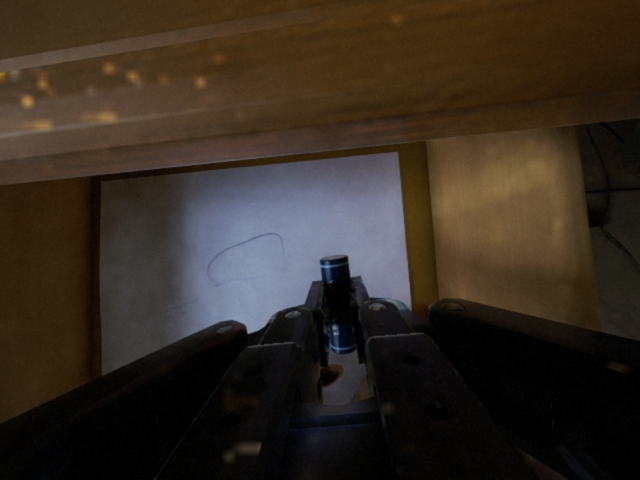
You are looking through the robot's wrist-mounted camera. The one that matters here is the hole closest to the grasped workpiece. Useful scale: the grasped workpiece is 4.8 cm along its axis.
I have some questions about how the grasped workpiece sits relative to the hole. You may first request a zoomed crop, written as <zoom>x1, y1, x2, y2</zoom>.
<zoom>240, 240, 440, 440</zoom>
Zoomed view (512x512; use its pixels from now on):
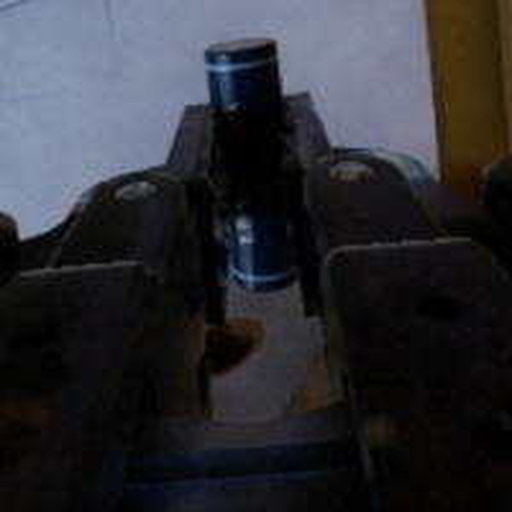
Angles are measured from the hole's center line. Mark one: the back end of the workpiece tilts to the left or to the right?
right
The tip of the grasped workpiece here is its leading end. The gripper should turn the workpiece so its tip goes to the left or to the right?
So the tip goes to the right.
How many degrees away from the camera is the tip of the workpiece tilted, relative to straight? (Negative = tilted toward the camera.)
11°
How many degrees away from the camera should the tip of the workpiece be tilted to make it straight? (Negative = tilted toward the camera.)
-11°
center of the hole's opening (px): (217, 346)
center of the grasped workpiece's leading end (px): (267, 276)
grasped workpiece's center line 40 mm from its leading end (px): (241, 83)
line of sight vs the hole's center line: 64°
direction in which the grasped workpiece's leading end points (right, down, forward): [0.13, 0.99, 0.08]
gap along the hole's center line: 9.2 mm
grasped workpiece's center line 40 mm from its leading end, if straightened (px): (199, 88)
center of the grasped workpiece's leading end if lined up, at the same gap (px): (201, 301)
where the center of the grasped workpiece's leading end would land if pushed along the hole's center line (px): (283, 321)
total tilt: 16°
